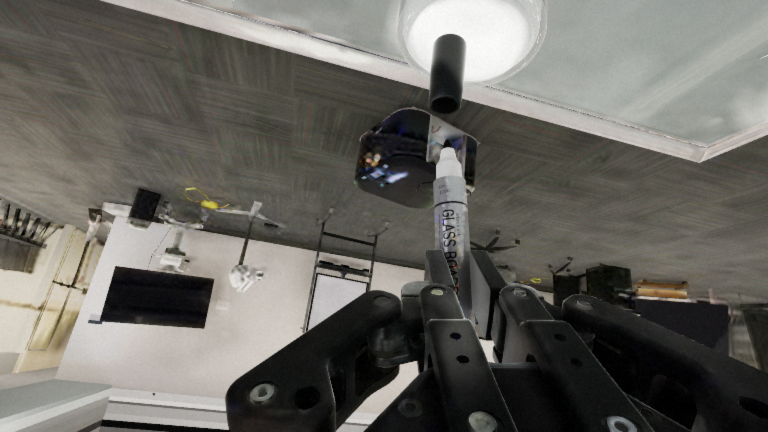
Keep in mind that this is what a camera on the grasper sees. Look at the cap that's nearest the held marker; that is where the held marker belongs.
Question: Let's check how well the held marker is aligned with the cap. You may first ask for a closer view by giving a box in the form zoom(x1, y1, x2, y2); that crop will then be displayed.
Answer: zoom(390, 70, 510, 190)
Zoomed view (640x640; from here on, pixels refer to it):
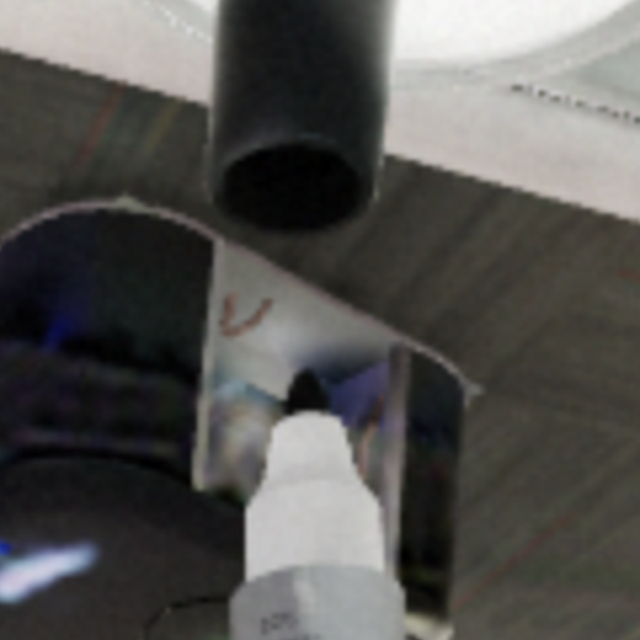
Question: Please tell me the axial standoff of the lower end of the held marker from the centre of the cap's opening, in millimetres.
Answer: 14.1
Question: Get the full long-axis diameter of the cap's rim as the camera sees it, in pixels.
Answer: 143
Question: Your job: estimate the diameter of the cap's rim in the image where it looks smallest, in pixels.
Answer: 86
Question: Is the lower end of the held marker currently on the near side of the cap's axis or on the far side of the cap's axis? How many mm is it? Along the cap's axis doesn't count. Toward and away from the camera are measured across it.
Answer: 8.8 mm to the far side
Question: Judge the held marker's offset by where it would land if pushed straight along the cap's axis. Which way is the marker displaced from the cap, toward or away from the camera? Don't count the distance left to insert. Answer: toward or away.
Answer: away
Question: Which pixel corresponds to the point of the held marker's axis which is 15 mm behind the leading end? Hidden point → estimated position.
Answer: (311, 510)
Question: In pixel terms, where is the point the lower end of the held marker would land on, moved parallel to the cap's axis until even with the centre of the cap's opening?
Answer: (314, 245)
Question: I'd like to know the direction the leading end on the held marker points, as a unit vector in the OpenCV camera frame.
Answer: [0.01, -0.94, 0.34]
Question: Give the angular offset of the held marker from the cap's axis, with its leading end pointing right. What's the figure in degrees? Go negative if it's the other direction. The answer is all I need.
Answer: -7
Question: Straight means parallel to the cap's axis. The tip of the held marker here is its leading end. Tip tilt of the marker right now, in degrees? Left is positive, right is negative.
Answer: +7°
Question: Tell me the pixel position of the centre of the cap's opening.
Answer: (291, 189)
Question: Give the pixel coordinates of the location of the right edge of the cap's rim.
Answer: (363, 192)
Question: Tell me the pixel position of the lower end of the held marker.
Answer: (304, 371)
